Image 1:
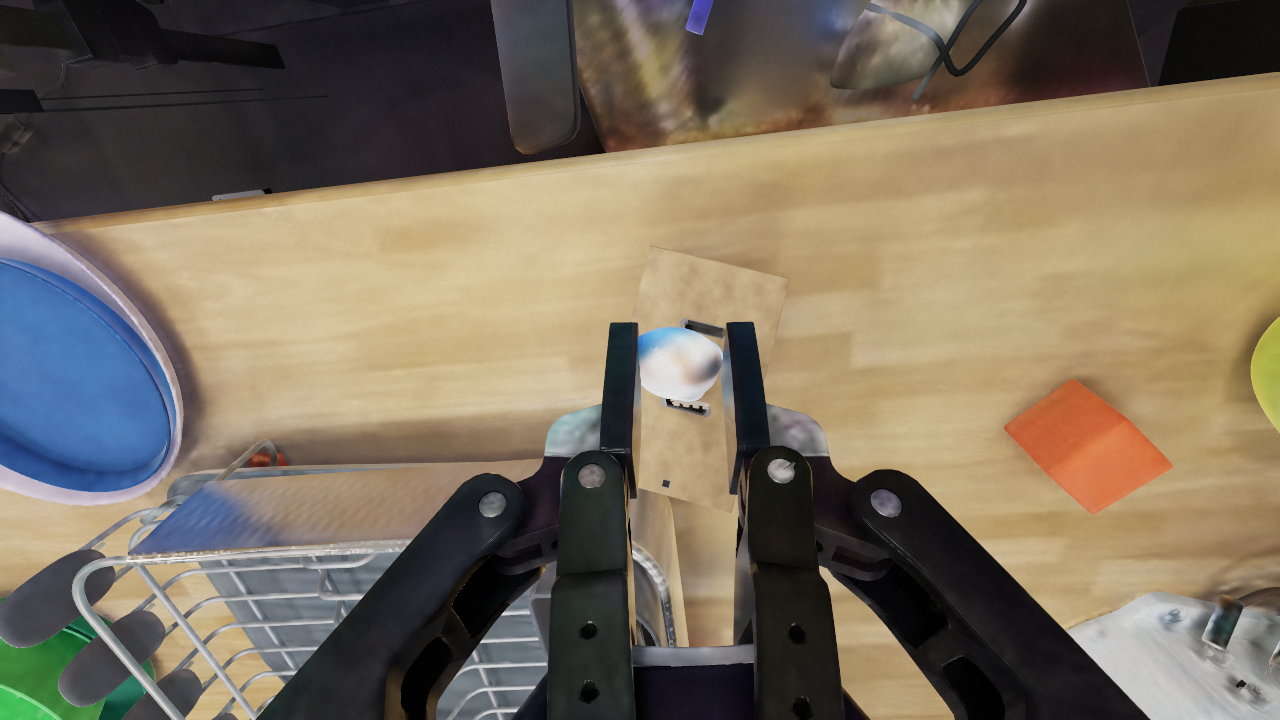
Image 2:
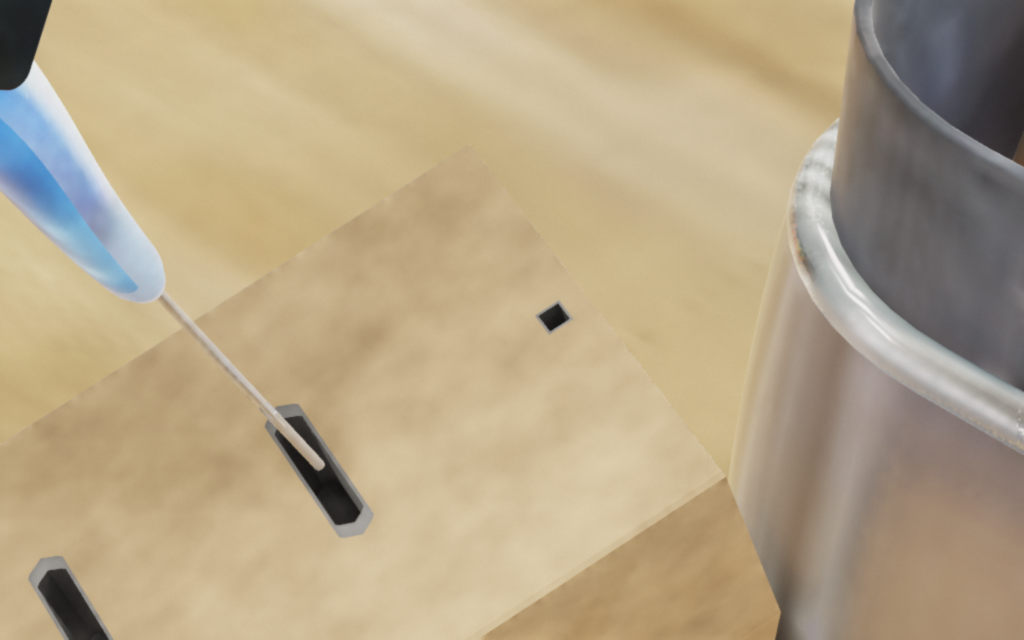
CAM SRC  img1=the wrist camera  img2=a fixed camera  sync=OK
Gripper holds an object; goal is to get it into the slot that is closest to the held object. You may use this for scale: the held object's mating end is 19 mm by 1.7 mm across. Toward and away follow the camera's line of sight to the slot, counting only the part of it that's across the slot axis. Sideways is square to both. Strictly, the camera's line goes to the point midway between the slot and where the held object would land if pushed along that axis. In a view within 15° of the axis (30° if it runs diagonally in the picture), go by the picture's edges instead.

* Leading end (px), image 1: (691, 406)
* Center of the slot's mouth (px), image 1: (685, 406)
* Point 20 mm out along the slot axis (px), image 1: (686, 407)
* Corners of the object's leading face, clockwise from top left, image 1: (674, 402), (708, 406), (708, 409), (673, 405)
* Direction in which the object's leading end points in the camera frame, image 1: [0.12, 0.18, 0.98]
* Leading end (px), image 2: (287, 431)
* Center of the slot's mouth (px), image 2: (318, 469)
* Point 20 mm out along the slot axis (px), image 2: (277, 399)
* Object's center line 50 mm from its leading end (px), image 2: (153, 290)
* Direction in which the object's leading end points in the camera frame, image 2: [0.30, 0.40, 0.87]
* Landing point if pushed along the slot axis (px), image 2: (305, 461)
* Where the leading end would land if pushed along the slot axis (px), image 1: (690, 405)
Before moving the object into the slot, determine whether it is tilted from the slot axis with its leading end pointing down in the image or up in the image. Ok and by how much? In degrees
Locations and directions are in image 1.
Down, 8.0°
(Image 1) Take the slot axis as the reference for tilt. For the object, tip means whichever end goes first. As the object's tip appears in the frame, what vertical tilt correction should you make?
Tip tilted up
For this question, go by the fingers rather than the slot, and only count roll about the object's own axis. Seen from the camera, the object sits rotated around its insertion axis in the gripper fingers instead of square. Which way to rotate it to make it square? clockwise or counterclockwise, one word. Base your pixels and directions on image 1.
counterclockwise
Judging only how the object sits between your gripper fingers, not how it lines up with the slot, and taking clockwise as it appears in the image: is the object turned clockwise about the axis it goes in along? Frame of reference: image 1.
Yes
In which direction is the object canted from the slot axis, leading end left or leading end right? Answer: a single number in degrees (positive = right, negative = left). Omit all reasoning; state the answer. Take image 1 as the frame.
2.9
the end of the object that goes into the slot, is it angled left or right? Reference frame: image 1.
right
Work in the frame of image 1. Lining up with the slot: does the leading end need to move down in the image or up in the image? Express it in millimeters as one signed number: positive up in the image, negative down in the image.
0
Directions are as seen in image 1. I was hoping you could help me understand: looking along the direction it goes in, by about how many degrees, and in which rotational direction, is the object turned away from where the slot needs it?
7.9° counterclockwise
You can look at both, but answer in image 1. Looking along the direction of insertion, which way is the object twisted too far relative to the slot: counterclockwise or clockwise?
counterclockwise
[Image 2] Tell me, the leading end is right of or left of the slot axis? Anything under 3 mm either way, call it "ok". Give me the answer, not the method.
ok
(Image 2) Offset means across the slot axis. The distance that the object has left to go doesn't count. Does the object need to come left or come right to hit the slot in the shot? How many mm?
Right, 1 mm
